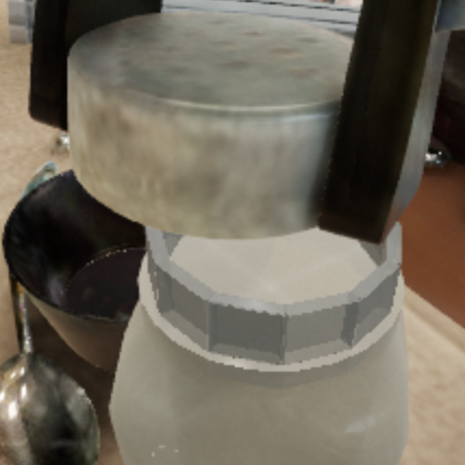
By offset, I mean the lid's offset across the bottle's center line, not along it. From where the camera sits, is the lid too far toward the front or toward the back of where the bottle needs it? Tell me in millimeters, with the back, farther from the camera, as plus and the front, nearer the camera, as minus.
+4 mm
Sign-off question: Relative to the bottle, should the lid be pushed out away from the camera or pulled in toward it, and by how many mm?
In toward the camera, 4 mm
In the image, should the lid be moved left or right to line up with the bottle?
Right
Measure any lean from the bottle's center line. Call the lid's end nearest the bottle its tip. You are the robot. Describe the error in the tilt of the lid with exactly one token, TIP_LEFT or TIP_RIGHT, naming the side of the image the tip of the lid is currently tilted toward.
TIP_LEFT
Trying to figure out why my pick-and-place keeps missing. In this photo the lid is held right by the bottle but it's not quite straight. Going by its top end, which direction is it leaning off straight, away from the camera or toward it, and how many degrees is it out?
Away from the camera, 2°
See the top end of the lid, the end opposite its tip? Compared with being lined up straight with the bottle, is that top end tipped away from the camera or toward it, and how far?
Away from the camera, 2 degrees.
